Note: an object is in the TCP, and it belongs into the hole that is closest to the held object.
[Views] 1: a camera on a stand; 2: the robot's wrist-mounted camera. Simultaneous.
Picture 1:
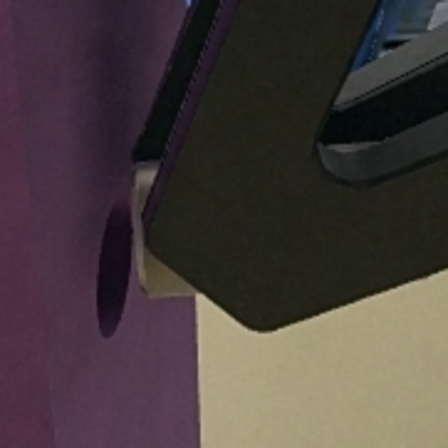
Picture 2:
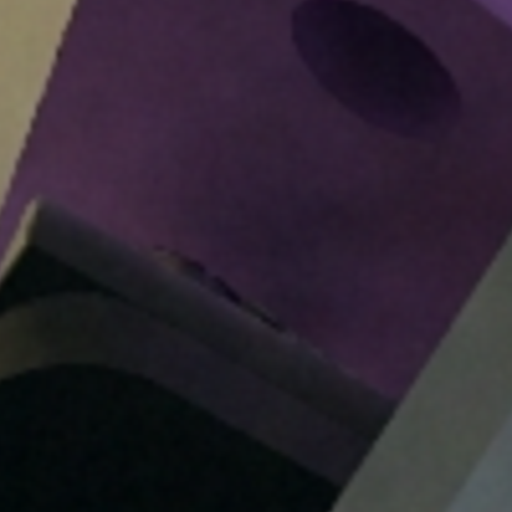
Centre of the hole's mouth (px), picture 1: x=115, y=267
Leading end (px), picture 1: x=137, y=230
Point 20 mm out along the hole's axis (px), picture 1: x=342, y=293
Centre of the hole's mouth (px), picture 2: x=201, y=297
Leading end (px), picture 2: x=169, y=279
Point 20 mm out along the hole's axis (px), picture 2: x=67, y=475
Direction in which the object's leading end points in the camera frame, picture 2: [0.36, -0.75, 0.56]
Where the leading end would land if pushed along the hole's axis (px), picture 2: x=189, y=253
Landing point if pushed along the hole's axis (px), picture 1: x=102, y=227

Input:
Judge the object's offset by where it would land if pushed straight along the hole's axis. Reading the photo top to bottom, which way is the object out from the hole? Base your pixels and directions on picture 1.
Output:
Toward the top

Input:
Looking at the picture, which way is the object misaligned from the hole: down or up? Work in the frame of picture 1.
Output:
Up

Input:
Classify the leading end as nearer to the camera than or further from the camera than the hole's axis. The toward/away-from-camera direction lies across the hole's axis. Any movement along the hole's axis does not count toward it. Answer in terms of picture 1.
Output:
Nearer

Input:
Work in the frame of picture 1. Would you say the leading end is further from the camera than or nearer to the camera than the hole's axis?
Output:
Nearer

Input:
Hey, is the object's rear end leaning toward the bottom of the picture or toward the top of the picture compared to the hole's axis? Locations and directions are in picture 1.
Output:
Up

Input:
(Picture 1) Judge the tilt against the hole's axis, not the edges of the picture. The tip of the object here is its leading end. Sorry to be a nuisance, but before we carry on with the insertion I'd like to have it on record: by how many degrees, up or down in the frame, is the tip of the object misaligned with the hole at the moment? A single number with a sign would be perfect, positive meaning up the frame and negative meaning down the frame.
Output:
-10°

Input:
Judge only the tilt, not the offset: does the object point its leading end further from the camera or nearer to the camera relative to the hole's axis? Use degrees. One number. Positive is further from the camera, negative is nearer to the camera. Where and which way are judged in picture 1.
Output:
-10

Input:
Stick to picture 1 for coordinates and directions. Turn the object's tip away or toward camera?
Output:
away
